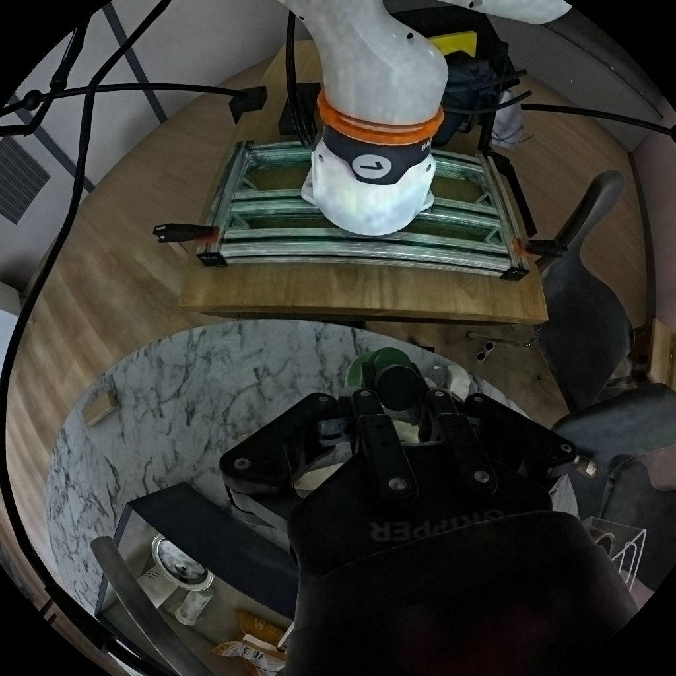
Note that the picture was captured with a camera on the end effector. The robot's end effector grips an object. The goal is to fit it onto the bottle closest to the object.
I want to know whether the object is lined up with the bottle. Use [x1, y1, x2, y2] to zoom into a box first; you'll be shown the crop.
[320, 310, 470, 460]
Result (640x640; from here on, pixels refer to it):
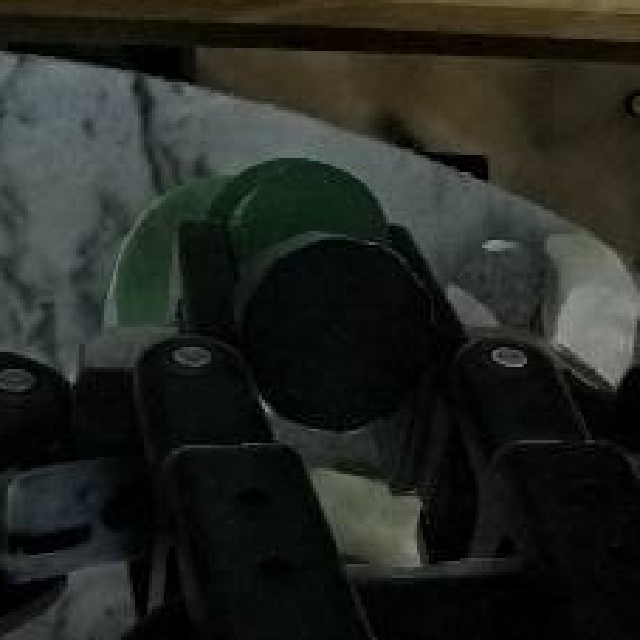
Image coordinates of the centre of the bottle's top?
(315, 239)
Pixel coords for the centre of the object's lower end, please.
(316, 323)
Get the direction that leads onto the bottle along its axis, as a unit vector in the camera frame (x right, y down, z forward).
[0.00, 0.23, 0.97]
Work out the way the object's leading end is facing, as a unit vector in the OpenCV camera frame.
[0.02, 0.05, 1.00]
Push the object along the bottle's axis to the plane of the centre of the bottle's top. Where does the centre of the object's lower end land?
(306, 326)
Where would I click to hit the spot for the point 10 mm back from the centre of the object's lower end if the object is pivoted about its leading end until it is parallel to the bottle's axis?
(332, 318)
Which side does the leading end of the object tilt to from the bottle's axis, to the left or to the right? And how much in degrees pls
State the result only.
Right, 1.1 deg
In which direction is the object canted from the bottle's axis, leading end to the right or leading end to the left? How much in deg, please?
Right, 1.1 deg
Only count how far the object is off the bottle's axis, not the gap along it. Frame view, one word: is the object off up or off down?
down
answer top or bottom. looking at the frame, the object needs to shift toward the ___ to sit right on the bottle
top
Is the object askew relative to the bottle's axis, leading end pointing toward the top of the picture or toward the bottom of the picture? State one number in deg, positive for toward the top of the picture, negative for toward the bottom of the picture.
+10.3
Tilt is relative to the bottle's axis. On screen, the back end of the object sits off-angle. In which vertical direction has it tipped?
Down
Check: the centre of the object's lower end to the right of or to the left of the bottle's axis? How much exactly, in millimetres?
Left, 2 mm
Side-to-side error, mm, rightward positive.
-2 mm
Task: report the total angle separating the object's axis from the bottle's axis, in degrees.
10.3 deg
